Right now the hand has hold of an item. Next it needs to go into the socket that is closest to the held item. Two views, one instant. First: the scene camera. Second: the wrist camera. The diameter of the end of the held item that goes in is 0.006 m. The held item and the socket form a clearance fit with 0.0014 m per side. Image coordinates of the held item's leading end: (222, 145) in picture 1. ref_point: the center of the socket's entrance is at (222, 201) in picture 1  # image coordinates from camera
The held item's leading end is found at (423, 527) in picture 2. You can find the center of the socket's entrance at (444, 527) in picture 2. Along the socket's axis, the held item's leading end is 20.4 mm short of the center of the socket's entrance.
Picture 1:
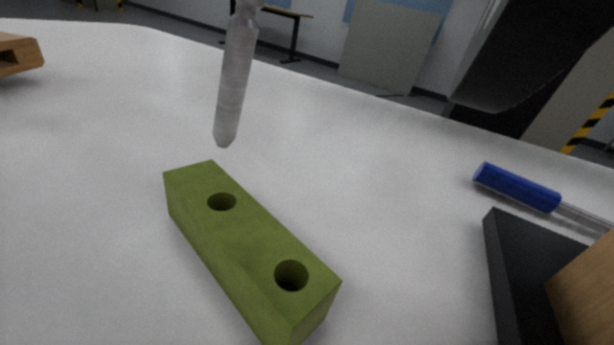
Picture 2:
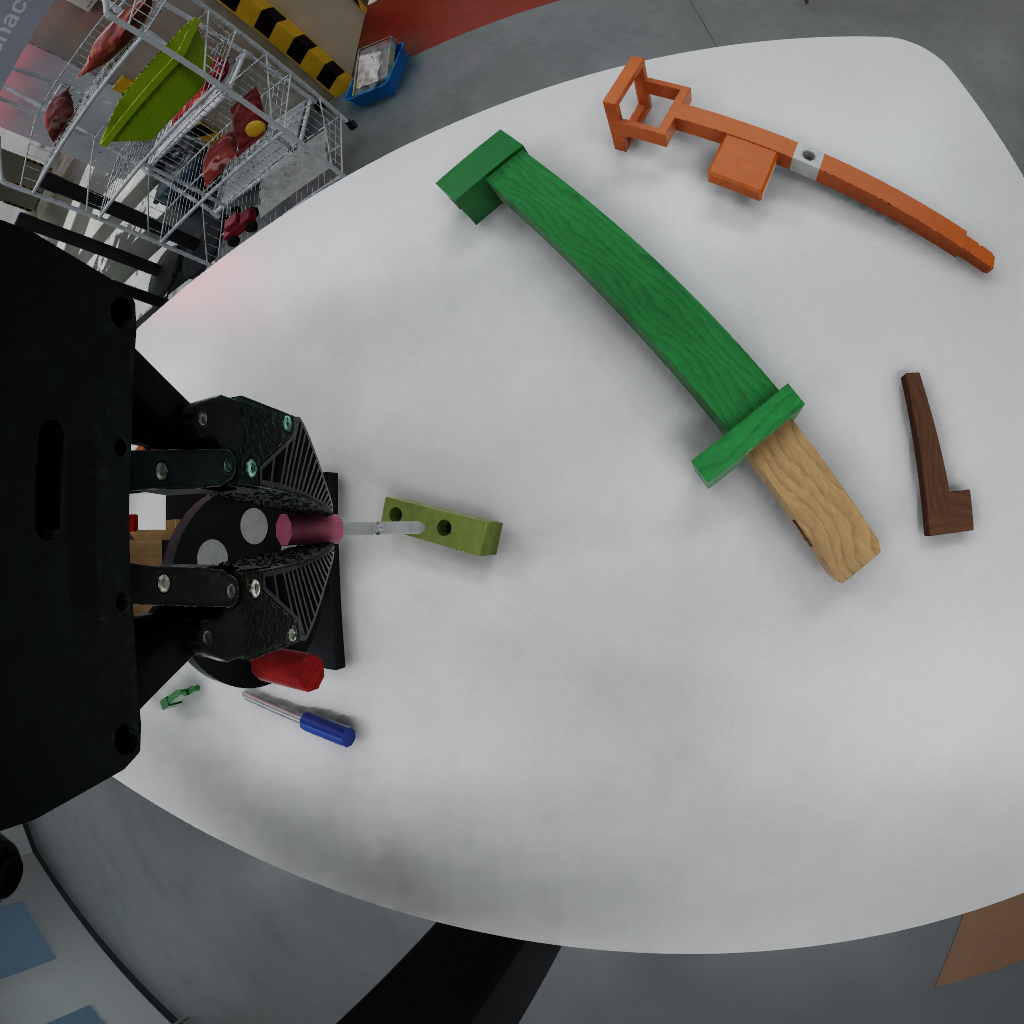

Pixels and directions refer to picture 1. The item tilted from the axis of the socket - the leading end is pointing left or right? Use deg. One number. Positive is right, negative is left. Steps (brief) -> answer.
Leading end at (222, 145)
30 mm back along its center line: (243, 25)
If it were straight, that would be at (223, 17)
The difference has a component of 20.2 px right
At about 5.21 px/mm, that's 20.2 / 5.21 = 3.9 mm
Its tail end leans asin(3.9 / 30) = 7° that way, so its leading end points left
Answer: -7

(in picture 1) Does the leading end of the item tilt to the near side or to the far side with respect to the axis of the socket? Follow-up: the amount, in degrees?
Far side, 6 degrees

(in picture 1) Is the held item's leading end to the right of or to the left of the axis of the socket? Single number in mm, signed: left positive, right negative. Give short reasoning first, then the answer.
Leading end at (222, 145), socket at (222, 201)
Gap along the axis ≈ 20.4 mm
Pushed straight in, it lands at (222, 201)
Its miss has a component of 0.0 px left
Scale that way ≈ 3.34 px/mm
Offset = 0.0 / 3.34 = 0.0 mm
Answer: 0.0
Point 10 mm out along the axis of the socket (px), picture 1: (222, 175)
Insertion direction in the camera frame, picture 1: [-0.19, 0.82, 0.54]
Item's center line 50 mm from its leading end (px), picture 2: (344, 528)
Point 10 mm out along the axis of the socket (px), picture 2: (434, 527)
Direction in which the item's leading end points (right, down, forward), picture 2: [0.53, 0.01, 0.85]
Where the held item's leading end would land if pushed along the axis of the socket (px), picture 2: (443, 527)

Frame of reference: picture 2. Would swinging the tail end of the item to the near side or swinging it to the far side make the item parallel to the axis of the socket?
Near side
